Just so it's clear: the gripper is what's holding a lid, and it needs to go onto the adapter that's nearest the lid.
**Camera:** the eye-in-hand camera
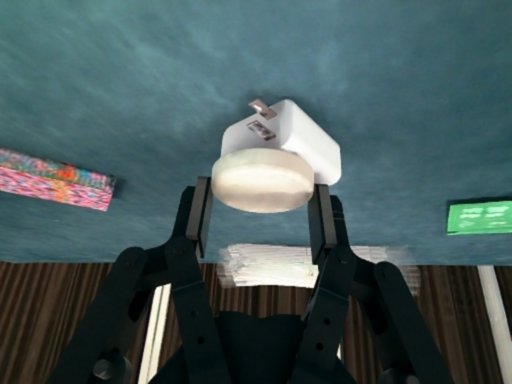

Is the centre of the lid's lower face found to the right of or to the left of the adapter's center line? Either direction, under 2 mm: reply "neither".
Left
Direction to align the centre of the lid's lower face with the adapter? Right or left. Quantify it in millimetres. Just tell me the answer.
Right, 10.2 mm
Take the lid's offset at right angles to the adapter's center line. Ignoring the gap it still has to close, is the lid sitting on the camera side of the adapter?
Yes
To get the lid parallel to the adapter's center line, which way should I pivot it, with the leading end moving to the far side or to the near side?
Near side
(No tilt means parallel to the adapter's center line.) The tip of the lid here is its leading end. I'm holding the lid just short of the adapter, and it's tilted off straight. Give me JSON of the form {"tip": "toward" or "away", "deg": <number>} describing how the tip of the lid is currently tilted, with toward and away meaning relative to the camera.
{"tip": "away", "deg": 2}
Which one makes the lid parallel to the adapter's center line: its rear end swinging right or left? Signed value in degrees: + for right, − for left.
0
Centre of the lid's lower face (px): (262, 175)
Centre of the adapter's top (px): (281, 177)
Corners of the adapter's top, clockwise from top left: (221, 170), (286, 146), (337, 184), (277, 199)
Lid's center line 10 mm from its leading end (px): (261, 191)
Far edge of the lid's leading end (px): (263, 196)
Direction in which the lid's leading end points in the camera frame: [0.05, -0.90, 0.42]
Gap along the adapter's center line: 2.1 mm
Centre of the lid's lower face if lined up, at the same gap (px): (280, 180)
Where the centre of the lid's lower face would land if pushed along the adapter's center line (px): (262, 172)
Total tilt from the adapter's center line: 2°
